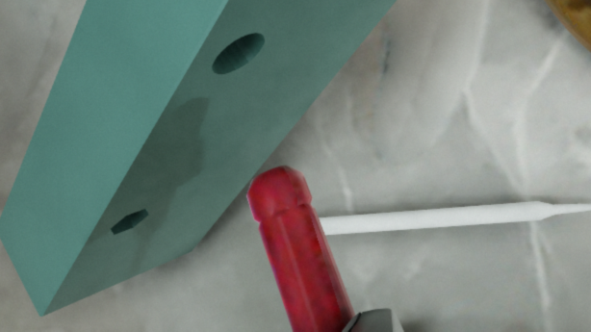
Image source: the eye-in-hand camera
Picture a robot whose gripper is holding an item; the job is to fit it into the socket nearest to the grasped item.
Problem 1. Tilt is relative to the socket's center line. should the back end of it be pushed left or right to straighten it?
right
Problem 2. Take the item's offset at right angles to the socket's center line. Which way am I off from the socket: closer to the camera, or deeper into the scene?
Closer to the camera.
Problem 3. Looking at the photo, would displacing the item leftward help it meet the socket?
No
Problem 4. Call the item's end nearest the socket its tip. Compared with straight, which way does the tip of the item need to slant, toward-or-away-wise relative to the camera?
Away from the camera
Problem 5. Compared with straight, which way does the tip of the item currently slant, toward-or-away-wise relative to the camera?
Toward the camera
